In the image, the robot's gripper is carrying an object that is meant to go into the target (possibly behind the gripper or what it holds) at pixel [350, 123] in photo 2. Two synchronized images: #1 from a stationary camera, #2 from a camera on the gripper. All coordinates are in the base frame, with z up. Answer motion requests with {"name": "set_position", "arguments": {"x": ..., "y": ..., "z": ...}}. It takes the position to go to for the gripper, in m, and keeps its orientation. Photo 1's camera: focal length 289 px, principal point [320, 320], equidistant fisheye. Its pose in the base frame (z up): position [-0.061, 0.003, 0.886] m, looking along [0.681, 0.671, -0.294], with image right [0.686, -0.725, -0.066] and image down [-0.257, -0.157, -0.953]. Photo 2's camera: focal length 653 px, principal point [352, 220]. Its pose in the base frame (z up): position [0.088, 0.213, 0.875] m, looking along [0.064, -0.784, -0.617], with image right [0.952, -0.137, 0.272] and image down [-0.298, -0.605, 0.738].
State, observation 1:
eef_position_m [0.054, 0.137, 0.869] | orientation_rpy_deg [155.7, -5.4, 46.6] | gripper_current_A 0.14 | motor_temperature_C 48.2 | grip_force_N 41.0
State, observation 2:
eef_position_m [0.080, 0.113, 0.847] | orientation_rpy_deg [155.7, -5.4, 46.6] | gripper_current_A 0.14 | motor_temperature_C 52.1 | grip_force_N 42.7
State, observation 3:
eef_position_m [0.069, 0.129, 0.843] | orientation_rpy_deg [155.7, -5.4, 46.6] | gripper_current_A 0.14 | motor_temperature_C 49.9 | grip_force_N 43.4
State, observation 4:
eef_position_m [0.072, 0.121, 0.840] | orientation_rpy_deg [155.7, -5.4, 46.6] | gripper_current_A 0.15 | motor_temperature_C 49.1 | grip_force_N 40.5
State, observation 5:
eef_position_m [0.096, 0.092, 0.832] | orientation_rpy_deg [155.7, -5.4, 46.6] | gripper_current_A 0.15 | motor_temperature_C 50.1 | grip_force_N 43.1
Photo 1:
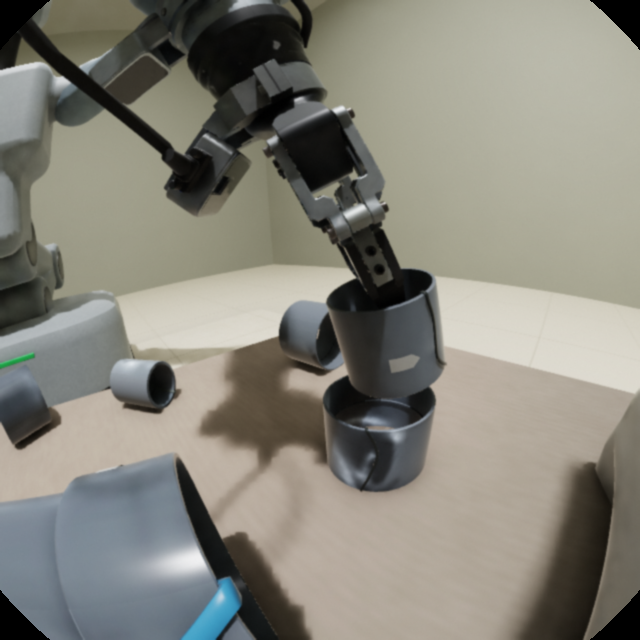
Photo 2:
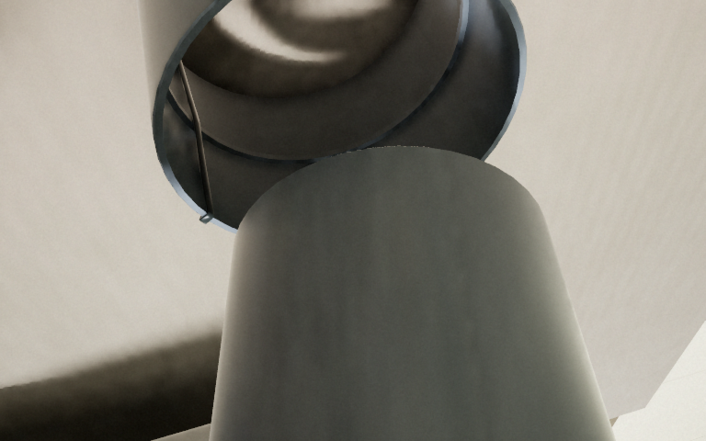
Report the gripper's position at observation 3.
[0.069, 0.129, 0.843]
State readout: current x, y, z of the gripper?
[0.096, 0.092, 0.832]
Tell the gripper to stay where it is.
{"name": "set_position", "arguments": {"x": 0.096, "y": 0.092, "z": 0.832}}
